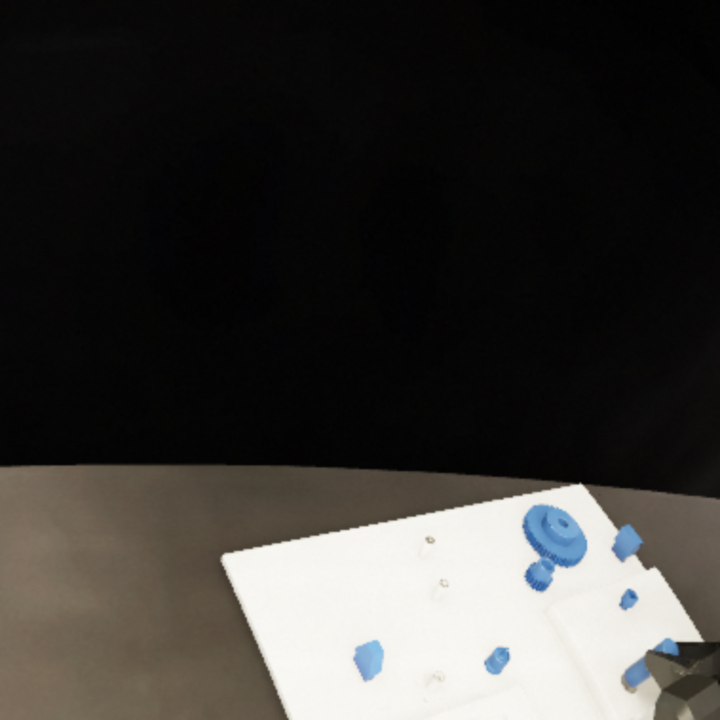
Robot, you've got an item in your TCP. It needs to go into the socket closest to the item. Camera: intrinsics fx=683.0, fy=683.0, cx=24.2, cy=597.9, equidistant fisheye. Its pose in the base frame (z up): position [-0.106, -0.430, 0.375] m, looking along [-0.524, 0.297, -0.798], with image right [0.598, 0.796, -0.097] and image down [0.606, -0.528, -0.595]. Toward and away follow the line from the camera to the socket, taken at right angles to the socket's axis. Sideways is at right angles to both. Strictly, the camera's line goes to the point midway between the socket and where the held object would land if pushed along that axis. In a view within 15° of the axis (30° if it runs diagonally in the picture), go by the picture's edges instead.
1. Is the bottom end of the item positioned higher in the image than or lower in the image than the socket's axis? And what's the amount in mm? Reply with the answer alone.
1.7 mm higher
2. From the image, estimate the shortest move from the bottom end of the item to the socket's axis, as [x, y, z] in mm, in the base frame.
[1.2, -2.2, 0.0]
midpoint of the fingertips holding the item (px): [652, 654]
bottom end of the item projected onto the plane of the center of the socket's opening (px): [629, 680]
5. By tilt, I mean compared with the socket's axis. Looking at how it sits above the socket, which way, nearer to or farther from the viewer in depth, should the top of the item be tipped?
Away from the viewer
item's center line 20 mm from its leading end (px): [647, 666]
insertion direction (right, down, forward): [0.10, 0.60, 0.80]
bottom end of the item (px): [631, 677]
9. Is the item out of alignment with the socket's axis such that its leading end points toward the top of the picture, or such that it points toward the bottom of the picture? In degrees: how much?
6° up
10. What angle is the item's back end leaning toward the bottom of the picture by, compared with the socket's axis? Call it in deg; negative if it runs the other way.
6
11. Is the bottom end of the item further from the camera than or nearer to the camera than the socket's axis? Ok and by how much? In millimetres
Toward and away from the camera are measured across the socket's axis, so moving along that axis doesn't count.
Unclear from this view: probably between 1.0 mm nearer and 9.0 mm further. A closer look or another angle would help.
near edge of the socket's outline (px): [624, 688]
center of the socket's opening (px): [629, 683]
